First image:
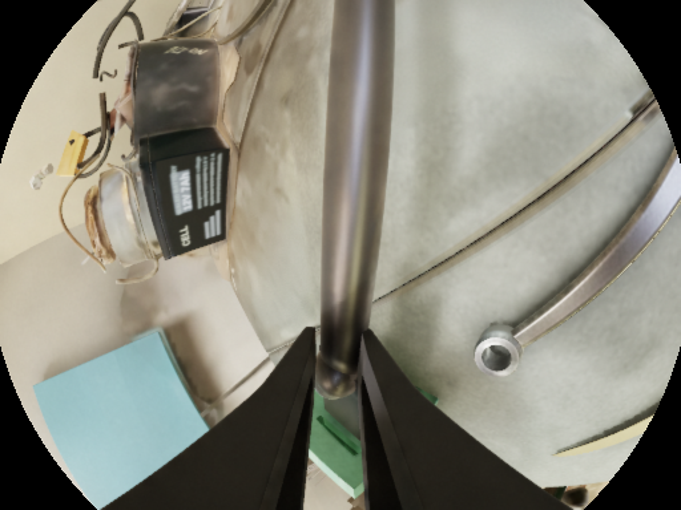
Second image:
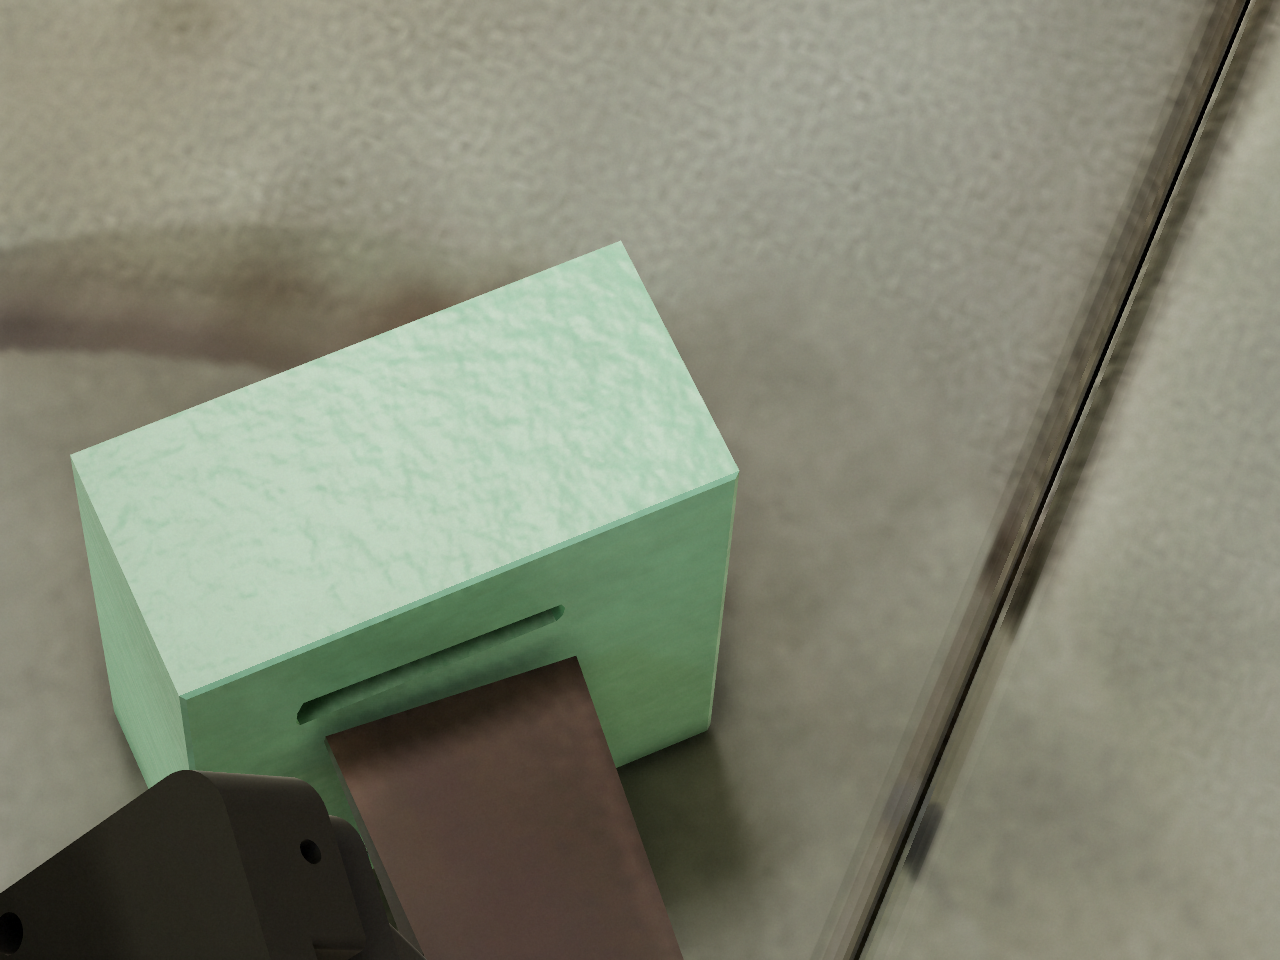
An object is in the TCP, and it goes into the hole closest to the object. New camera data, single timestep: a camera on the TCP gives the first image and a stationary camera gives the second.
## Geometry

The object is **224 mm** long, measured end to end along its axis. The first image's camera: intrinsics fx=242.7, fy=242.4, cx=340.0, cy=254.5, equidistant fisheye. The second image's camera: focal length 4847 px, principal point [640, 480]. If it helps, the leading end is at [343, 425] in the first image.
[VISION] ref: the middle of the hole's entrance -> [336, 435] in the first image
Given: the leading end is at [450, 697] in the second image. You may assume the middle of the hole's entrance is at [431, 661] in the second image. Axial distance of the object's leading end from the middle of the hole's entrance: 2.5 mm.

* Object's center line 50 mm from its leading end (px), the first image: [347, 373]
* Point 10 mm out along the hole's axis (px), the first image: [335, 427]
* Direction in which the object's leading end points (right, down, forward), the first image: [-0.03, 0.91, 0.41]
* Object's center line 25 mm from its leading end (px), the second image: [524, 893]
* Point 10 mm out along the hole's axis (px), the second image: [466, 735]
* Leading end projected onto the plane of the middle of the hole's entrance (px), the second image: [441, 679]
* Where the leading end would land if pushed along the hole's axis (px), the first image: [343, 427]

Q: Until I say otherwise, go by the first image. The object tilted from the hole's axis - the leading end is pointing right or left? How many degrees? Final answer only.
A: Left, 5 degrees

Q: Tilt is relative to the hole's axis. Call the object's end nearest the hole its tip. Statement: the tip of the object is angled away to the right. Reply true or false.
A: false

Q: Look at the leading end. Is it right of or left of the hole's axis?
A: Right

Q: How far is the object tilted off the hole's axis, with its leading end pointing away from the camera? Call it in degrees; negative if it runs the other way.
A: 1

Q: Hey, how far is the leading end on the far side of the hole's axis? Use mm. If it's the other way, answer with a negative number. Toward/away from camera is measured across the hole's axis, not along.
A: 5

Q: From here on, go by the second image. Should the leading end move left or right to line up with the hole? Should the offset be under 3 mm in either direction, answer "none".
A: none
